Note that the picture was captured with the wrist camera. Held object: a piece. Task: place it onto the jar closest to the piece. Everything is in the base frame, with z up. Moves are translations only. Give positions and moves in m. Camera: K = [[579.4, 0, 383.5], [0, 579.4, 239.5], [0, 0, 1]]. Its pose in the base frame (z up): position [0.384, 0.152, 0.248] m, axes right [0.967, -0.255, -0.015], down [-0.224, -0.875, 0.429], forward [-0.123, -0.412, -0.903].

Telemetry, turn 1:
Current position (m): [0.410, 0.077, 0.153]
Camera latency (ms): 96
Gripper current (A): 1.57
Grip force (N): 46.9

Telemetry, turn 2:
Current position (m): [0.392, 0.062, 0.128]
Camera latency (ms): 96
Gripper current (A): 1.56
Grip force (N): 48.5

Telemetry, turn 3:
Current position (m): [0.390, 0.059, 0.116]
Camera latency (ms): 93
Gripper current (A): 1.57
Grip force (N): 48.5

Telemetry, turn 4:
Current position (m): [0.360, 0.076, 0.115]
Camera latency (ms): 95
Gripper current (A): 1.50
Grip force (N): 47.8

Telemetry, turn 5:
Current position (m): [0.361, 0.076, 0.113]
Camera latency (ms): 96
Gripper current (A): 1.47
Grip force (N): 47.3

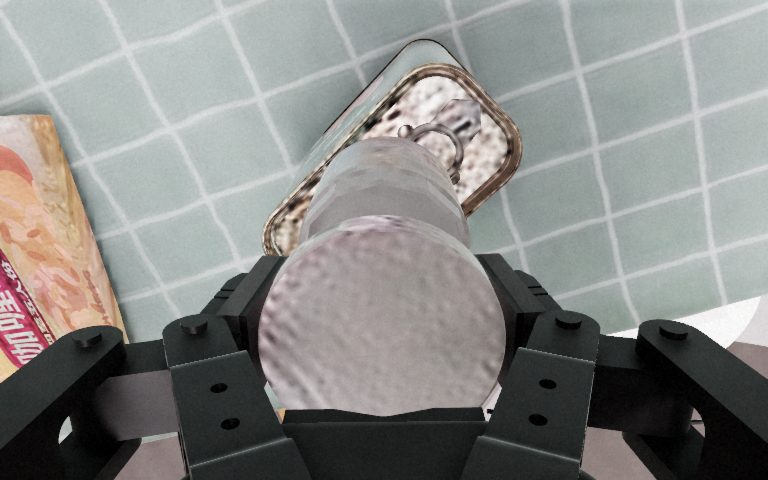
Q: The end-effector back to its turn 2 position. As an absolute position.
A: [0.392, 0.062, 0.128]
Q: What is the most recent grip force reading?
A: 47.3 N
